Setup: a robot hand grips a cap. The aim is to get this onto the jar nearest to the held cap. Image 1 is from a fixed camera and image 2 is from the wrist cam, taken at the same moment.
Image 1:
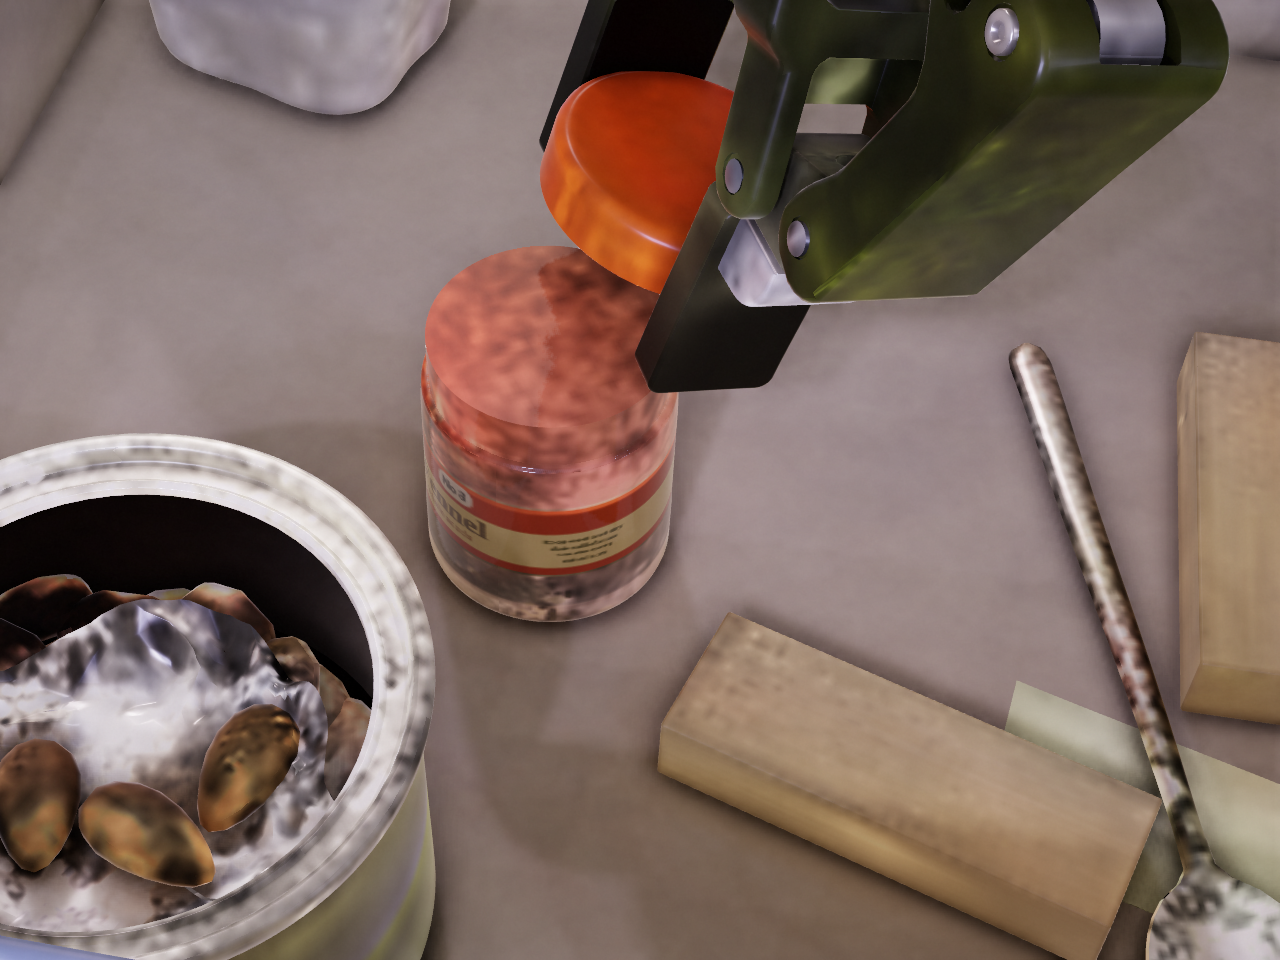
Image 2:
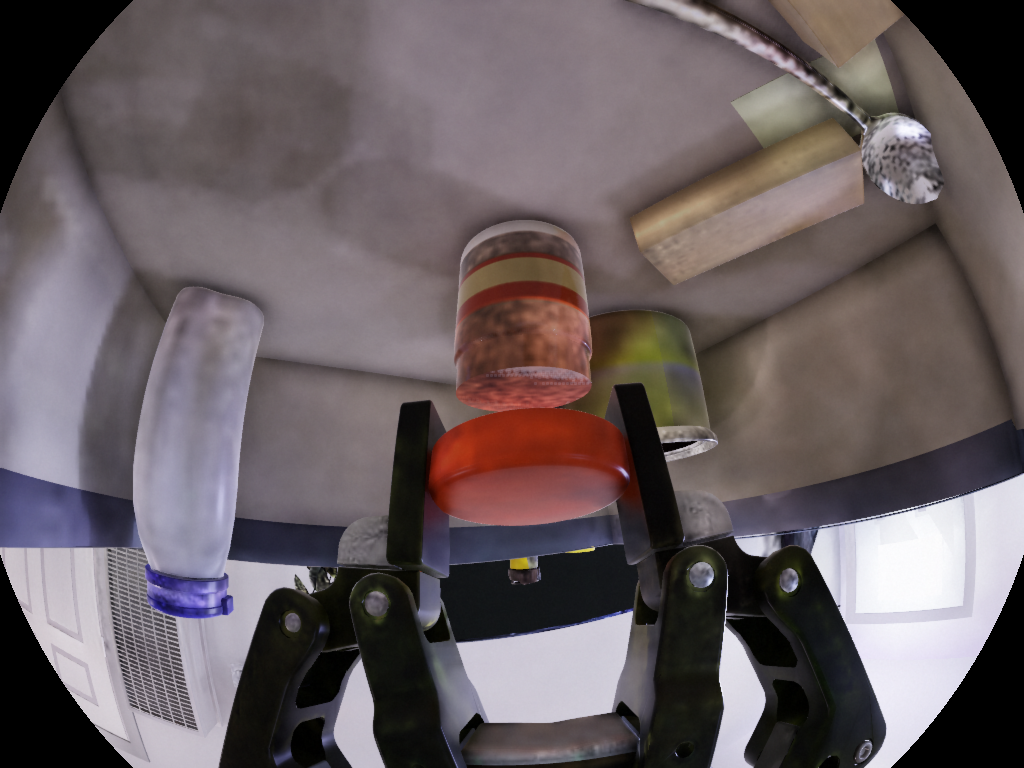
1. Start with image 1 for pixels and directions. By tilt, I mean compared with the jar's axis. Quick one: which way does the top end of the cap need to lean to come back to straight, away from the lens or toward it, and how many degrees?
Toward the lens, 5°
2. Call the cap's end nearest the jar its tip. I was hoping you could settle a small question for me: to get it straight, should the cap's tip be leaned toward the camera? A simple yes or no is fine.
No
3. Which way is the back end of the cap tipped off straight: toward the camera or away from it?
The back end is tipped away from the camera.
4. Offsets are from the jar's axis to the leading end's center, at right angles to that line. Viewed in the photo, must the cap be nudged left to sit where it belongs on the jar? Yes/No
Yes
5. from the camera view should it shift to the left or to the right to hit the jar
to the left
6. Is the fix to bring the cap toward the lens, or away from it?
Toward the lens, 7 mm.
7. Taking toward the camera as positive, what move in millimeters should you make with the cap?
7 mm
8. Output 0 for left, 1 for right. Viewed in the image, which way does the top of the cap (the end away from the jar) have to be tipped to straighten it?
0
